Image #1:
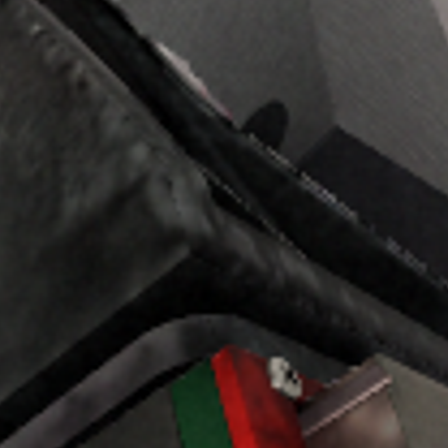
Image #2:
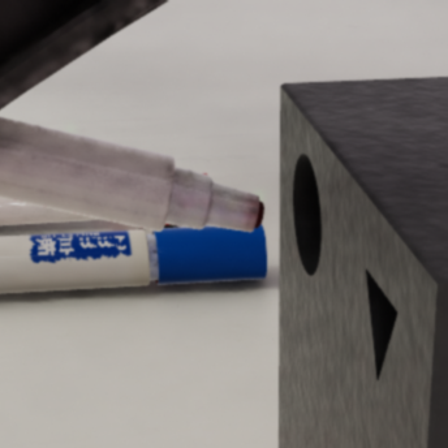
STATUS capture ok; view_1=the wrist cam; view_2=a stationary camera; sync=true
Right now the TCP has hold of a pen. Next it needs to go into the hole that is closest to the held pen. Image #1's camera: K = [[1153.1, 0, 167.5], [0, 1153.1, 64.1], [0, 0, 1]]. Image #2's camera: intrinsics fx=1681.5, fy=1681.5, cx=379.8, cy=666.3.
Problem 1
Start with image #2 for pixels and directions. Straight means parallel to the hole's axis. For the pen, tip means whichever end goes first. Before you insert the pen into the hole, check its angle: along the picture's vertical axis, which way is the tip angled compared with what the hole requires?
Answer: Down
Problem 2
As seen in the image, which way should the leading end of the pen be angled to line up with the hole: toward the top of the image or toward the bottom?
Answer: top
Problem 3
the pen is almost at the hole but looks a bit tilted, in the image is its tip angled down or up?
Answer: its tip is angled down.
